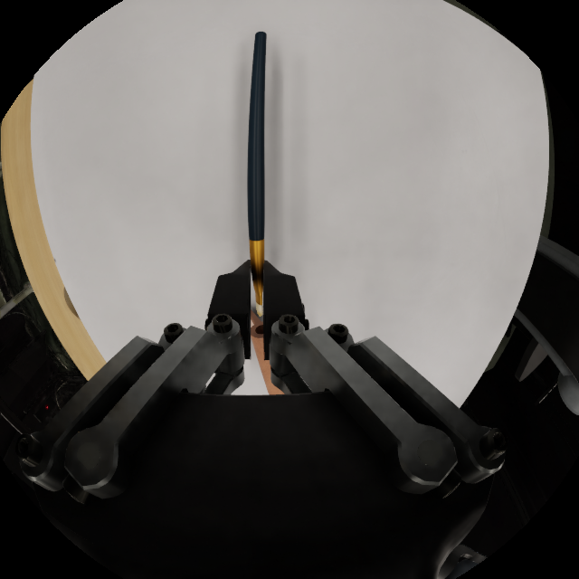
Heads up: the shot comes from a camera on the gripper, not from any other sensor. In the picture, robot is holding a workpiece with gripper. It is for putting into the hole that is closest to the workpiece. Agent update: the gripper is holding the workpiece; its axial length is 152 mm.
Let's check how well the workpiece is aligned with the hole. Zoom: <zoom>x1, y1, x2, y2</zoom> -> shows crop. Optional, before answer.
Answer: <zoom>200, 260, 300, 360</zoom>
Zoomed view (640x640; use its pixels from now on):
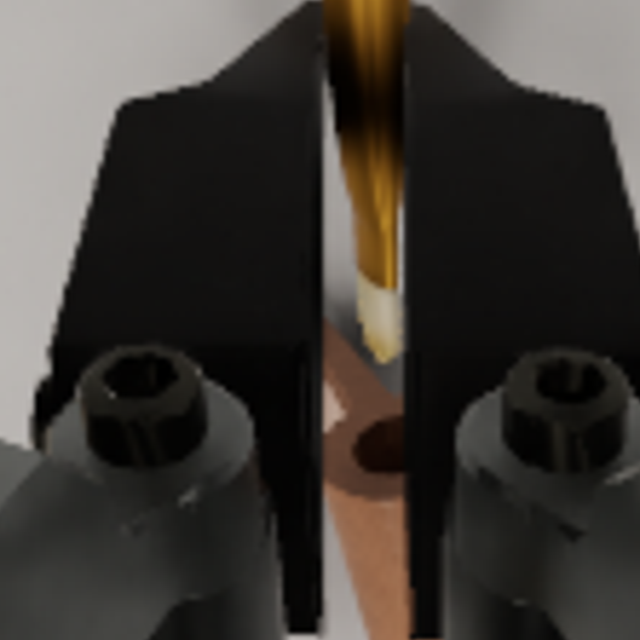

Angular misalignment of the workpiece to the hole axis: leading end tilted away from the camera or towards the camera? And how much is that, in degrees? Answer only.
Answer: 0.1 deg towards

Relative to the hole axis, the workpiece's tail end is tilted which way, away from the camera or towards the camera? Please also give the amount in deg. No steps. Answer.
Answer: 0.1 deg away

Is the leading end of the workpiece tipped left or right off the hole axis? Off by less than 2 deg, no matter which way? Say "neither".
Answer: Left

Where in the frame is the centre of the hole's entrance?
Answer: (398, 444)

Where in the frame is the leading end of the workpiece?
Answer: (381, 359)

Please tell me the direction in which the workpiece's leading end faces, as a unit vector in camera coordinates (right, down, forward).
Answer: [-0.02, 0.89, 0.46]

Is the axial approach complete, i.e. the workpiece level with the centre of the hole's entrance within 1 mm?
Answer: No

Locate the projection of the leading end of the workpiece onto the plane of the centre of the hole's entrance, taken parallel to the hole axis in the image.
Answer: (398, 432)
